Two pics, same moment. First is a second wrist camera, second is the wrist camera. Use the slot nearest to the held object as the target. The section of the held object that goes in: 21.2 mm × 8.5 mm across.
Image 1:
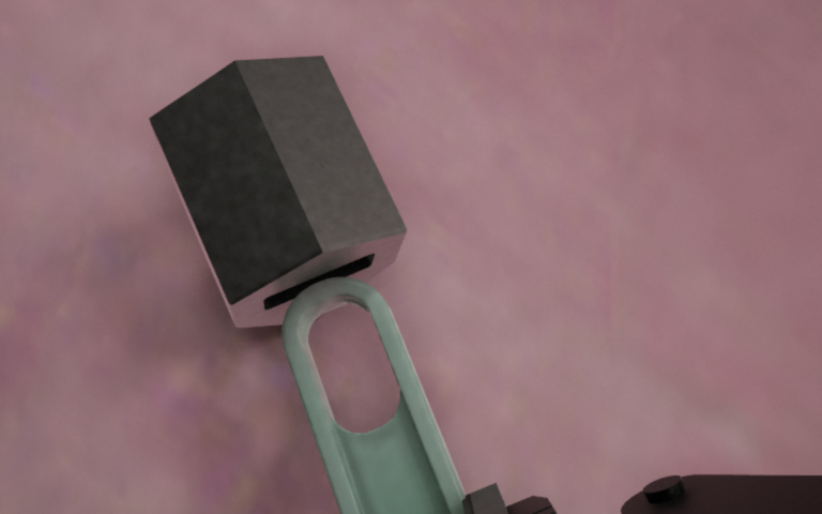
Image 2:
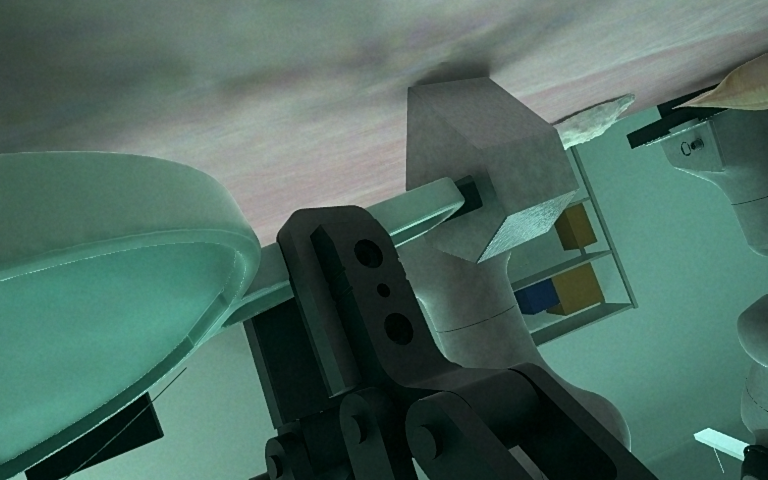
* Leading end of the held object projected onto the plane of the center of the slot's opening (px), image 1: (320, 282)
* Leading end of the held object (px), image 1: (322, 285)
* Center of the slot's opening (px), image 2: (451, 201)
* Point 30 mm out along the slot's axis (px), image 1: (385, 427)
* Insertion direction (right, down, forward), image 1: [-0.42, -0.88, 0.20]

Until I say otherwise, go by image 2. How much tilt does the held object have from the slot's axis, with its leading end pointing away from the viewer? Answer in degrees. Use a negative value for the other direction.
5
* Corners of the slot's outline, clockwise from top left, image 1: (263, 299), (375, 252), (371, 266), (264, 311)
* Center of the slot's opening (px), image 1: (319, 281)

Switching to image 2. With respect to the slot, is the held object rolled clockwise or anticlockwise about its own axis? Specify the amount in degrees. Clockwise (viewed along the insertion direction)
13° anticlockwise
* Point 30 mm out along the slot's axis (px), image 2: (376, 226)
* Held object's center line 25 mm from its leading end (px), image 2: (393, 224)
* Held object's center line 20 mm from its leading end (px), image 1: (358, 383)

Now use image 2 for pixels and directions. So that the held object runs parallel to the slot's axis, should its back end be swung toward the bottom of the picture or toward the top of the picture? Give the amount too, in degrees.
4° up

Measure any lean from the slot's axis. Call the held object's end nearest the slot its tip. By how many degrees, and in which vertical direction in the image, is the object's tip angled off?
4° up
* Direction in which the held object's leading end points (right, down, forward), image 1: [-0.36, -0.89, 0.28]
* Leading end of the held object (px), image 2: (448, 200)
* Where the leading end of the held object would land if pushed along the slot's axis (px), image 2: (449, 199)
